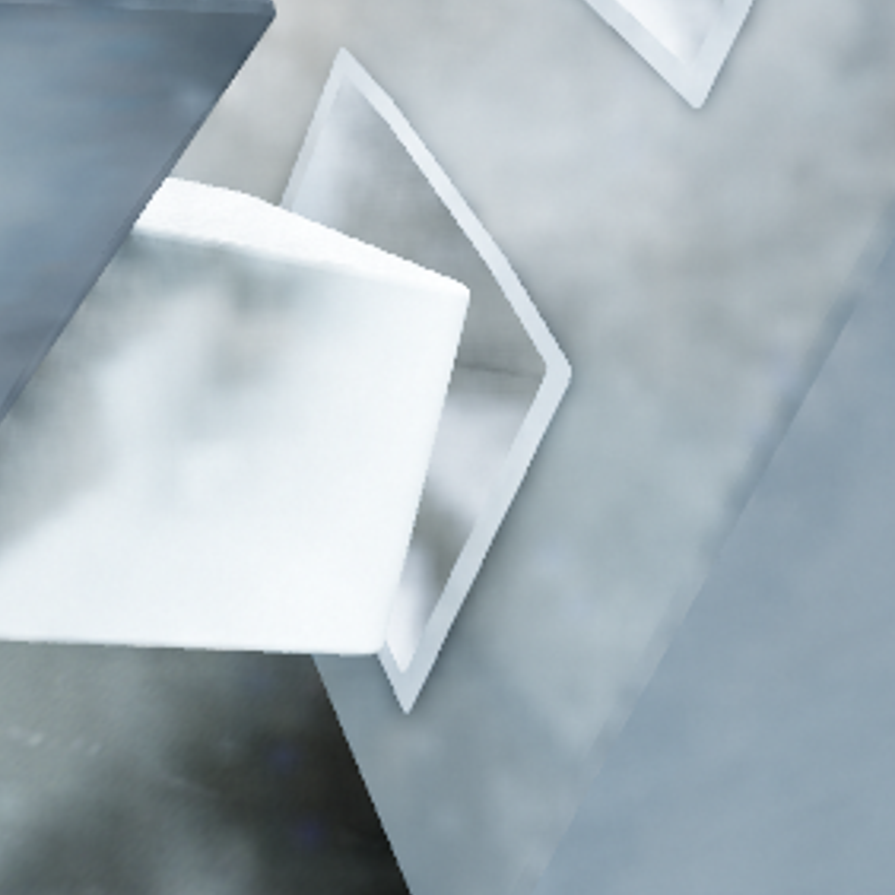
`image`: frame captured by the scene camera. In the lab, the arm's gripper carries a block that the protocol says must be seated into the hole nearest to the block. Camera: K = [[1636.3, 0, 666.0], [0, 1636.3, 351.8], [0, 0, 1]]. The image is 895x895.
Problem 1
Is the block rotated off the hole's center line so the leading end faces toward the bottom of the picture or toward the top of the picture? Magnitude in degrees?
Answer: Down, 1 degree
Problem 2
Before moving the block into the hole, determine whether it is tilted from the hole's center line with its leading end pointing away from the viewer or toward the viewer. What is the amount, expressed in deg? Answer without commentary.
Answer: Away, 1 degree
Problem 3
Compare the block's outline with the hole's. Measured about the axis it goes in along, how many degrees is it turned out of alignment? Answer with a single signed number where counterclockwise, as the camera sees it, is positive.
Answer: +21 degrees
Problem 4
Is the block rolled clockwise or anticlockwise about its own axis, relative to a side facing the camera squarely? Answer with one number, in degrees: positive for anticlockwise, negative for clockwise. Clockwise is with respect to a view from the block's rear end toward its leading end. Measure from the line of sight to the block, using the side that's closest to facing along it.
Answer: -11
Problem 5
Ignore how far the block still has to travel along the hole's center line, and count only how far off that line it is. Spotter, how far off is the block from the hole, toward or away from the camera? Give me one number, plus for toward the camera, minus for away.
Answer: +1.8 mm
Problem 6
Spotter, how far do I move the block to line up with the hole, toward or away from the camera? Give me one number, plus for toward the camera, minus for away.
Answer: -1.8 mm
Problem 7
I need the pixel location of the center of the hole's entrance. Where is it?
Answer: [372, 344]
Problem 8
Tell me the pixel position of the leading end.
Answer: [313, 396]
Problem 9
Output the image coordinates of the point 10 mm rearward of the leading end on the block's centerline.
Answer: [158, 374]
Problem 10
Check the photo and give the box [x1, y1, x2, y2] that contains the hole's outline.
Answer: [243, 64, 553, 675]
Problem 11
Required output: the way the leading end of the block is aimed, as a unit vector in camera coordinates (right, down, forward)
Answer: [0.79, 0.15, 0.60]
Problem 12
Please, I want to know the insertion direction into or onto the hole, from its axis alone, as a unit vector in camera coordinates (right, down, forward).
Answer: [0.80, 0.13, 0.59]
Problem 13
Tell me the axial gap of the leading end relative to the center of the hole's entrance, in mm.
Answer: 4.5 mm
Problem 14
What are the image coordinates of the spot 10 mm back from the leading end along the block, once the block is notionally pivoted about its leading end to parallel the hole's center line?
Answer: [157, 377]
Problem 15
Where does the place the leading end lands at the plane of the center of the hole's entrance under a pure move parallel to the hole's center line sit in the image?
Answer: [377, 404]
